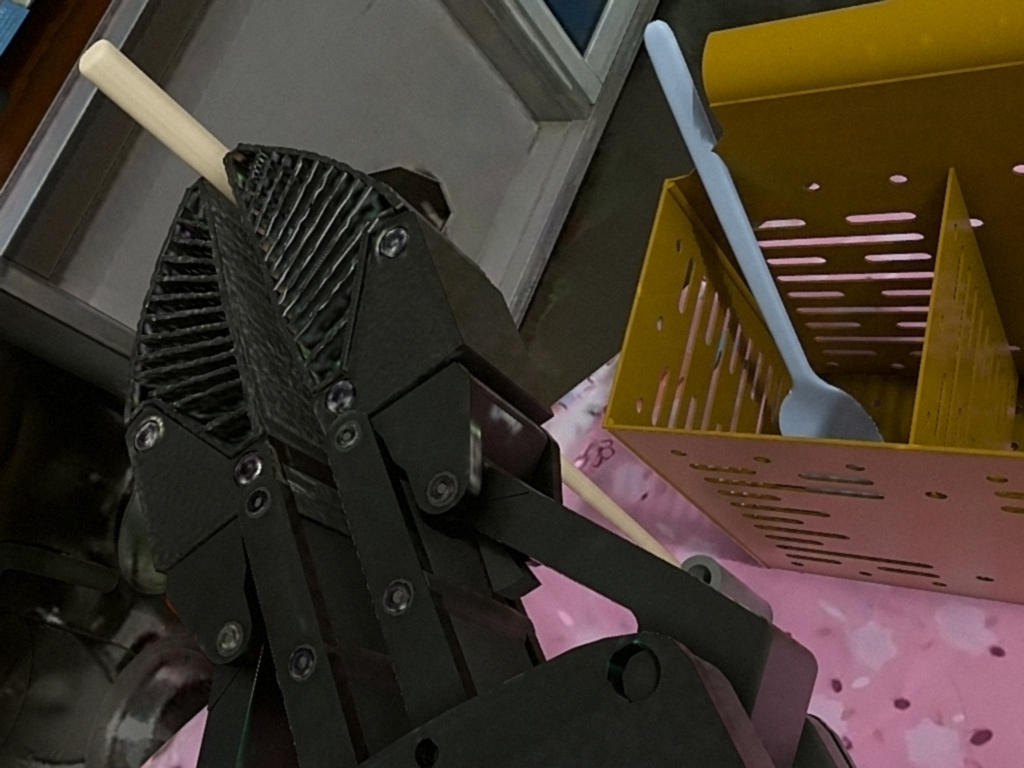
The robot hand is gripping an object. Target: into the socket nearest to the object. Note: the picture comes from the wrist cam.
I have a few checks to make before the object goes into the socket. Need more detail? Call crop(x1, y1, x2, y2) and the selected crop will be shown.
crop(630, 530, 730, 630)
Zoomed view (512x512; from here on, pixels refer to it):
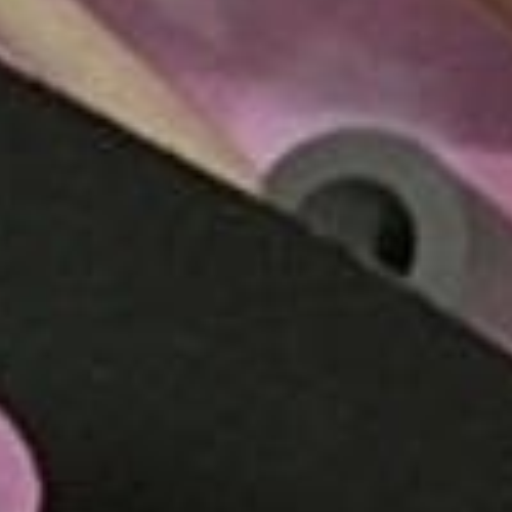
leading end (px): (236, 197)
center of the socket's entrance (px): (349, 245)
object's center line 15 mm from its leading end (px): (127, 101)
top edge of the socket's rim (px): (342, 176)
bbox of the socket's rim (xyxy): [281, 176, 417, 316]
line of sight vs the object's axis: 34.2 degrees
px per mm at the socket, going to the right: 15.7
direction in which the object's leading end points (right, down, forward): [0.55, 0.51, 0.67]
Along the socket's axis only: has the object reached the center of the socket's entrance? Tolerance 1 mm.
yes
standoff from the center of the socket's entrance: 0 mm
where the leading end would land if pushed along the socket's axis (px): (239, 199)
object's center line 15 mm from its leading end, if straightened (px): (138, 128)
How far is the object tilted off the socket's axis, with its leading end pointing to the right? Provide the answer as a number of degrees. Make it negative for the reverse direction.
2.4
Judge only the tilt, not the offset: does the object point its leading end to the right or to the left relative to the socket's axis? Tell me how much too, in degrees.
2.4 degrees right
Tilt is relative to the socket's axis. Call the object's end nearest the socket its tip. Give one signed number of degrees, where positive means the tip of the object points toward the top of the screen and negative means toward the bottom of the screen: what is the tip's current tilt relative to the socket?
-6.9
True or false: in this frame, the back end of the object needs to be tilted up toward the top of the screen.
False
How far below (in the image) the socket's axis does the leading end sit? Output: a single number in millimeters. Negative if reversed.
-4
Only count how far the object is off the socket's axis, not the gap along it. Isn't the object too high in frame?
Yes
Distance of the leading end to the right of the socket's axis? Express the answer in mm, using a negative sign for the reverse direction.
-7
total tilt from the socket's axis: 7.3 degrees
